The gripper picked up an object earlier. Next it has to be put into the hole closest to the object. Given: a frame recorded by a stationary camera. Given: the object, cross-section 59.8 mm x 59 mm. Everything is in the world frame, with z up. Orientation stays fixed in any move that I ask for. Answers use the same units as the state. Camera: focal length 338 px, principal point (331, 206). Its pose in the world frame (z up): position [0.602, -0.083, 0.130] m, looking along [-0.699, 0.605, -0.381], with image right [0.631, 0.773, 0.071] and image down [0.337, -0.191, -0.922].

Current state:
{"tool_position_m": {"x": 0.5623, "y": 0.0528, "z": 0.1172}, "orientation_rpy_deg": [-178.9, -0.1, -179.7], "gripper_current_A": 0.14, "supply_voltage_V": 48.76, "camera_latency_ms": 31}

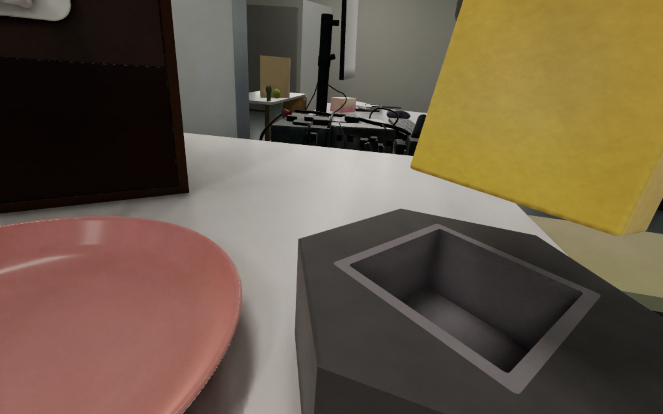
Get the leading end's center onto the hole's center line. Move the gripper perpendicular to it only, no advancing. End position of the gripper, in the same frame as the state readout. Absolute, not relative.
{"x": 0.5510, "y": 0.0462, "z": 0.1172}
